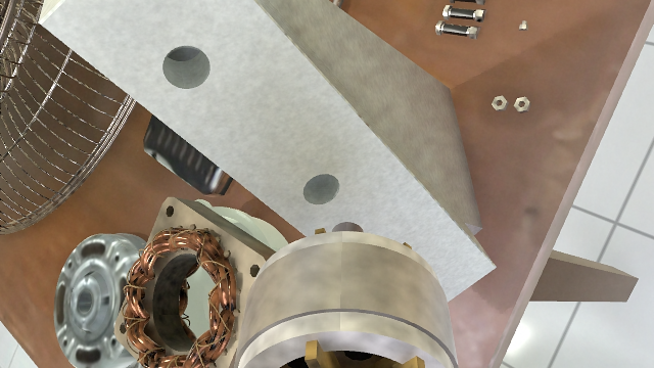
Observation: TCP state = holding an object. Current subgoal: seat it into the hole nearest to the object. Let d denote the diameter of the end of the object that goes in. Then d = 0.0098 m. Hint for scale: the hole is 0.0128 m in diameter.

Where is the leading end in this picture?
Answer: x=347, y=234

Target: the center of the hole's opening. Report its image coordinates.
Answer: x=321, y=189

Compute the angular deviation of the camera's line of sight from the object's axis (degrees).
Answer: 42 deg

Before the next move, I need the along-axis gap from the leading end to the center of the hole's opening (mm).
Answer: 26.9 mm

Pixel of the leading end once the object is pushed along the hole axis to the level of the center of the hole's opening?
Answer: x=323, y=183

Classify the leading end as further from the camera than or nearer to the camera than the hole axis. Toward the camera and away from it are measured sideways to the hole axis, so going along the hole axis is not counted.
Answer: Nearer

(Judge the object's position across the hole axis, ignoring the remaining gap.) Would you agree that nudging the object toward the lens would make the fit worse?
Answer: Yes

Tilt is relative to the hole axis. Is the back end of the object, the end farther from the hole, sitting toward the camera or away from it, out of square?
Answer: Toward the camera

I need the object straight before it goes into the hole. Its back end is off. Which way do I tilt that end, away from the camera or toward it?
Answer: Away from the camera.
